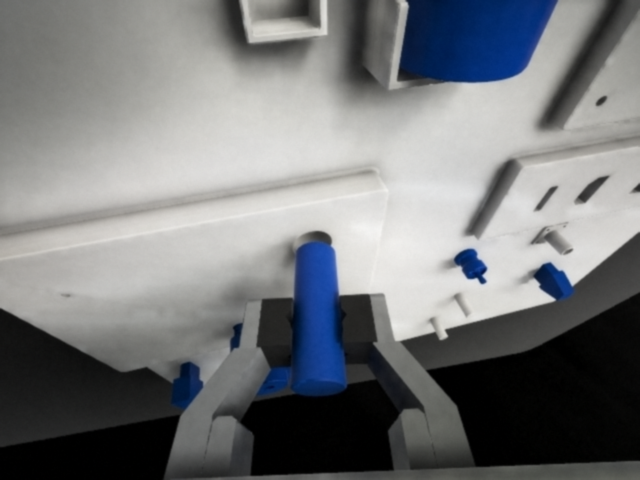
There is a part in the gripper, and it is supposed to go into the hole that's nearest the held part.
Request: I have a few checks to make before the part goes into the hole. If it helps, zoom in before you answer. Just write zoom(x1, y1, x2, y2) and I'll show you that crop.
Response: zoom(220, 160, 510, 450)
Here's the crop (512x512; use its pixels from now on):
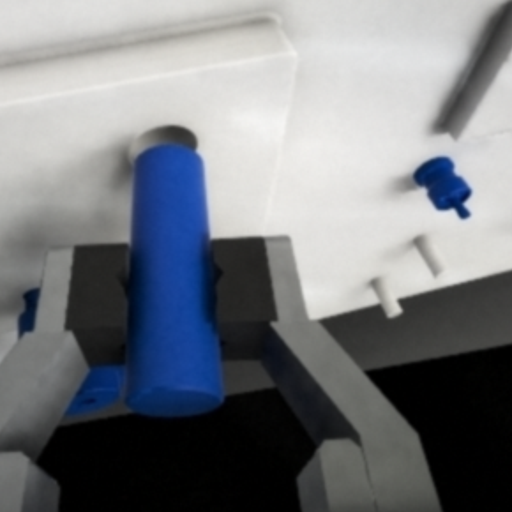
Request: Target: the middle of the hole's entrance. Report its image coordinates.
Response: (163, 150)
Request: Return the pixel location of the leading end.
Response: (168, 166)
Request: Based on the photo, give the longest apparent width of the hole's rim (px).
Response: 70
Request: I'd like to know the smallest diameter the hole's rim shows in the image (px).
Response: 44
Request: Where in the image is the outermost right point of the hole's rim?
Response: (197, 140)
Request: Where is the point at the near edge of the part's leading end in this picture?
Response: (162, 143)
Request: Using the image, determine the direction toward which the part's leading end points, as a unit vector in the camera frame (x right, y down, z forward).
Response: [-0.03, -0.74, 0.67]
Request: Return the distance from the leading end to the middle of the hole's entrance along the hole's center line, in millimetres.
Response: 8
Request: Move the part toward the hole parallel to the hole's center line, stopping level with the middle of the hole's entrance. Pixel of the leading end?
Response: (161, 141)
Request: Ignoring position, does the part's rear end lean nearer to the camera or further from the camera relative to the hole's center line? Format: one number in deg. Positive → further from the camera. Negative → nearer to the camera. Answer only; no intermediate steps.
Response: -3
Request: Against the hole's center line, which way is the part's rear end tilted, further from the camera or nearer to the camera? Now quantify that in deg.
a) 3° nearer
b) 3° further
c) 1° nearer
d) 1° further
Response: a
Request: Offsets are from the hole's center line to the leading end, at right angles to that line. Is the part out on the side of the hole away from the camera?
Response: No
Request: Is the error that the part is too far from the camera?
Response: No
